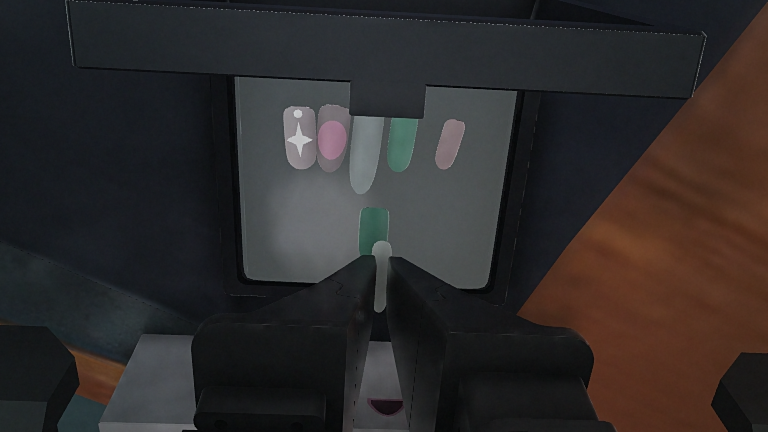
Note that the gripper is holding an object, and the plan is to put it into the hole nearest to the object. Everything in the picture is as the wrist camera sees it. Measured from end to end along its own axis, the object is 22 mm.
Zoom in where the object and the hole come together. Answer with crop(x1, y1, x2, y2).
crop(230, 142, 520, 432)
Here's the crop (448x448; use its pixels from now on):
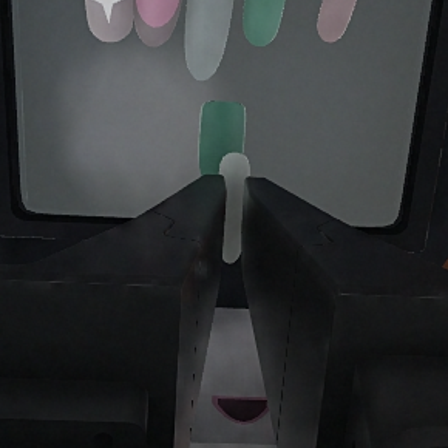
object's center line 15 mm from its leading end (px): (233, 188)
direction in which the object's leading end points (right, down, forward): [-0.05, 0.98, 0.20]

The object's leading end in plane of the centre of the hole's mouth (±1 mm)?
no
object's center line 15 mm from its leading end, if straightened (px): (233, 197)
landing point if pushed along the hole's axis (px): (220, 392)
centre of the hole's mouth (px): (243, 410)

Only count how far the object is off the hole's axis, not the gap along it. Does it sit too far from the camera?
Yes.
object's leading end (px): (229, 262)

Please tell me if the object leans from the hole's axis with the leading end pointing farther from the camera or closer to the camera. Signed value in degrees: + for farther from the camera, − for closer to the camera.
-16

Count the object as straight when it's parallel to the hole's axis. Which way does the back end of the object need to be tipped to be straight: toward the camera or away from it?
The back end needs to be tipped toward the camera.
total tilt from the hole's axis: 16°
